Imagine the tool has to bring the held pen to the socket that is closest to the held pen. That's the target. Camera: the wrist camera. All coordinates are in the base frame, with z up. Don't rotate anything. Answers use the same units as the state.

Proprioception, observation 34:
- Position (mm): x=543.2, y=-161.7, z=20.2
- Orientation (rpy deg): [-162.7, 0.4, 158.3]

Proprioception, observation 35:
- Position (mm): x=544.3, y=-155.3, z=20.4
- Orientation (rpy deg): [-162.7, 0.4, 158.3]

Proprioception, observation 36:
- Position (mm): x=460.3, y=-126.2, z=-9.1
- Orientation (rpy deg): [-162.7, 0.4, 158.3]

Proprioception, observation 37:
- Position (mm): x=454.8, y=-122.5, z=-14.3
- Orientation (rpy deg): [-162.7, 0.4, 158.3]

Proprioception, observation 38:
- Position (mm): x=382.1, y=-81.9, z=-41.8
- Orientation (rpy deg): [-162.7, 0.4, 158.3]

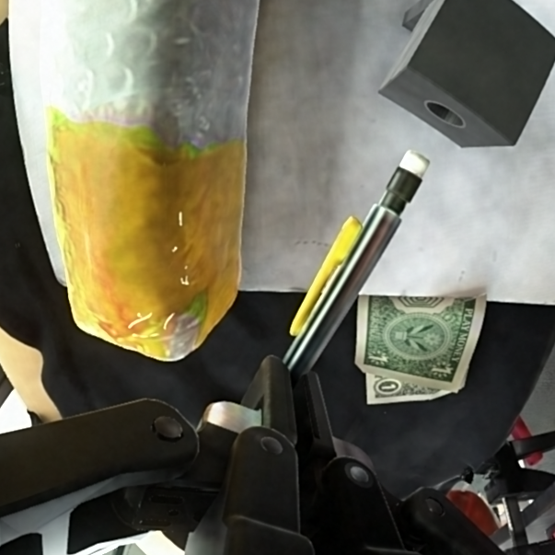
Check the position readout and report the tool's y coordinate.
-81.9
